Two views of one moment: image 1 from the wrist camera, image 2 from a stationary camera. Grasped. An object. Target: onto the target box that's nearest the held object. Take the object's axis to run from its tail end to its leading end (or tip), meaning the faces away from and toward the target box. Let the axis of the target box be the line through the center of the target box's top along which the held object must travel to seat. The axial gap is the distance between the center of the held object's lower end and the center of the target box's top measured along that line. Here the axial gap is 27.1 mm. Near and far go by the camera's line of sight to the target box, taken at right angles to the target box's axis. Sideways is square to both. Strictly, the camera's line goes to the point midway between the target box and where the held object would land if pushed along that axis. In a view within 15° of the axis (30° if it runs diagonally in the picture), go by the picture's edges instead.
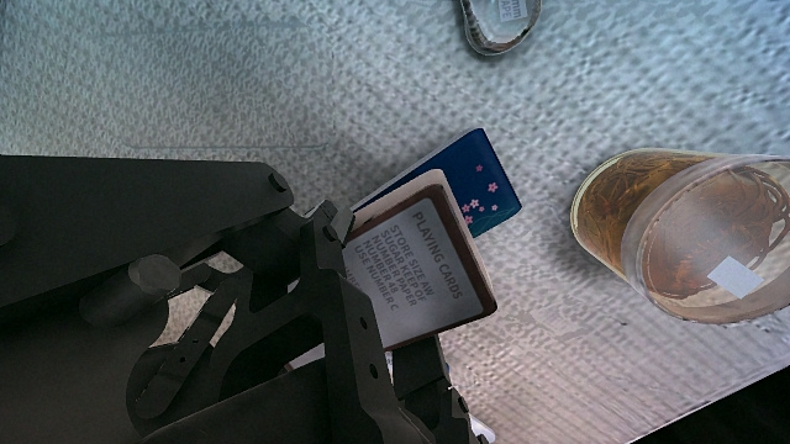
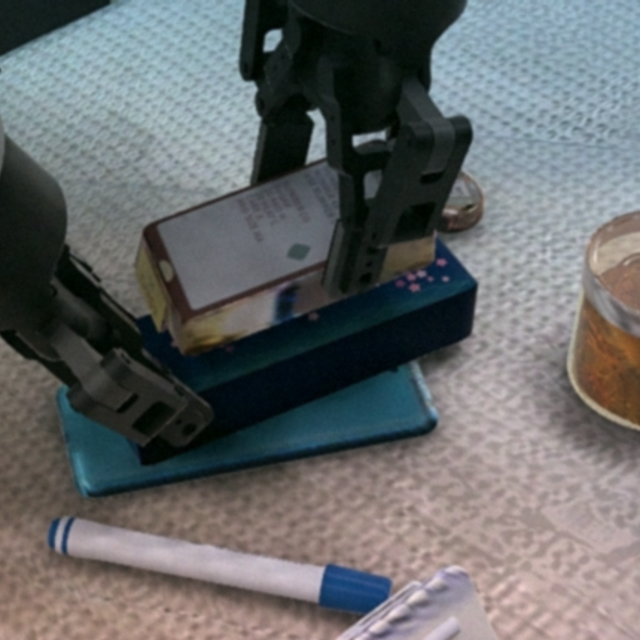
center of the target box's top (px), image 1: (375, 249)
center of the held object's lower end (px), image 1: (363, 274)
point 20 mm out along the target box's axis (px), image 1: (368, 264)
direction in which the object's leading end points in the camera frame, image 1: [0.16, -0.41, 0.90]
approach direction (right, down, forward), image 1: [0.12, -0.32, 0.94]
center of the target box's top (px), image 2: (290, 307)
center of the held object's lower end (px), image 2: (288, 263)
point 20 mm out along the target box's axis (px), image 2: (290, 272)
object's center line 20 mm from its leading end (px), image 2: (286, 229)
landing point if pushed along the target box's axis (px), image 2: (287, 310)
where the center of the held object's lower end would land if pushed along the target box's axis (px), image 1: (373, 252)
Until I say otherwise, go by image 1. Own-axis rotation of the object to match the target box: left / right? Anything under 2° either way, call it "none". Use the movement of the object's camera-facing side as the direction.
left
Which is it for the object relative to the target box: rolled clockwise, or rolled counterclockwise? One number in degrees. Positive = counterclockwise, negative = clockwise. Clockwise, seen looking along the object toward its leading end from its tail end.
-3
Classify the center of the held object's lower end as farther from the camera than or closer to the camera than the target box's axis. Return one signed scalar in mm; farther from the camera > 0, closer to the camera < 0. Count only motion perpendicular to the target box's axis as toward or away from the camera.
2.4
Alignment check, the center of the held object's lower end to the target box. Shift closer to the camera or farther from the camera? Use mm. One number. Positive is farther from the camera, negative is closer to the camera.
-2.4
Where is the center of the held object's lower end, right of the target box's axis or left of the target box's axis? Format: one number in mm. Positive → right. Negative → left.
0.0
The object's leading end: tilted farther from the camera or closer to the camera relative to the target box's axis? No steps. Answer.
closer
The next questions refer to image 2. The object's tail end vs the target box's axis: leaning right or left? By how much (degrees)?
left, 3°
